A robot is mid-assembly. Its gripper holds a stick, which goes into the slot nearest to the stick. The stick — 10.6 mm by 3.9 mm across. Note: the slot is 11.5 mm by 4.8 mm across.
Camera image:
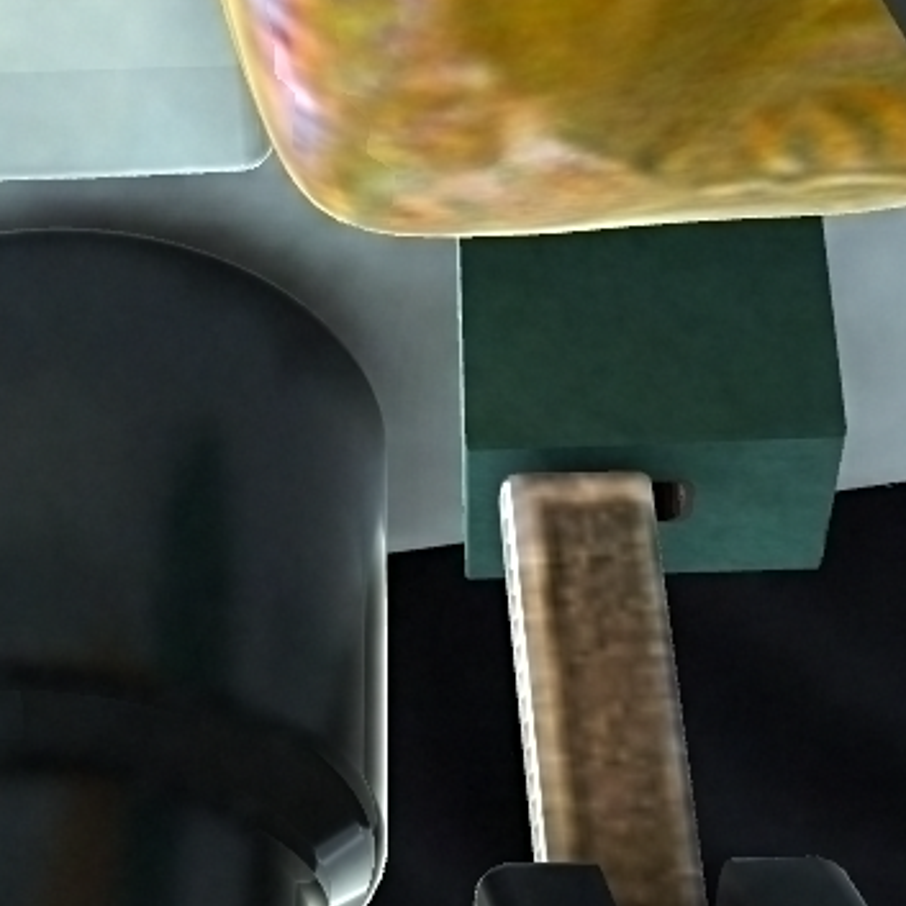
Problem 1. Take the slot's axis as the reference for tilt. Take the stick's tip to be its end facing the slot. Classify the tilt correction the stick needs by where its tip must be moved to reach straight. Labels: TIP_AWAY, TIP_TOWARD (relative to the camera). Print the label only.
TIP_AWAY
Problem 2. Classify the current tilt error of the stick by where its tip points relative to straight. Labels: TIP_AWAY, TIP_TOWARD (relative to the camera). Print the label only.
TIP_TOWARD
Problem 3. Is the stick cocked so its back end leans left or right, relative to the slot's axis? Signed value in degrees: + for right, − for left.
3
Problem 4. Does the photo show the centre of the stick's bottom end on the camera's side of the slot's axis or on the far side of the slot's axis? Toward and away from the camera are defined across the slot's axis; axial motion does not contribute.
camera's side
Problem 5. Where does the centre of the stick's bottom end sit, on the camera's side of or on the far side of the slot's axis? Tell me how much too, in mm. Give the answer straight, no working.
camera's side, 4.4 mm
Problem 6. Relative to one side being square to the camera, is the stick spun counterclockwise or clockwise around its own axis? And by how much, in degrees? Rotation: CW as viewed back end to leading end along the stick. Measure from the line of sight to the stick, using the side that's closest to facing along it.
clockwise, 10°
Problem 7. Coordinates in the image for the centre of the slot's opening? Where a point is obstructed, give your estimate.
x=602, y=503
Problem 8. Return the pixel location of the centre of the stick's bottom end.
x=573, y=483
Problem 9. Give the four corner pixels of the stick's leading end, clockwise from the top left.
x=501, y=469, x=652, y=464, x=644, y=496, x=496, y=501
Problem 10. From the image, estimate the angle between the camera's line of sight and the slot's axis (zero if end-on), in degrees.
54°
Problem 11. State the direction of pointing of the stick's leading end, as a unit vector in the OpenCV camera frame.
[0.00, -0.87, 0.49]
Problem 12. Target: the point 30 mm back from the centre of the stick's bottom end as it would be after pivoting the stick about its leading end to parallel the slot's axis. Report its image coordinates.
x=592, y=848
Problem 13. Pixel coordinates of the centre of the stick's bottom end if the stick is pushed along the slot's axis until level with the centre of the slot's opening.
x=572, y=469
